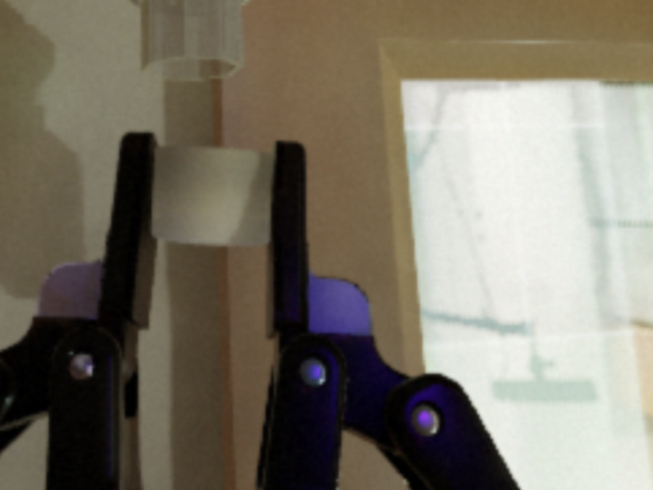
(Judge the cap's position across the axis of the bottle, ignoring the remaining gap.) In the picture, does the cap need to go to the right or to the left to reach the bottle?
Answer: It needs to go to the left.

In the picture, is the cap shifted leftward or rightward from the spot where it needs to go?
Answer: It's shifted rightward.

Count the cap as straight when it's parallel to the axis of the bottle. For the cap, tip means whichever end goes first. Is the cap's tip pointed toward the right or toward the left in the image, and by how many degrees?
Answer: Toward the right, 5.3°
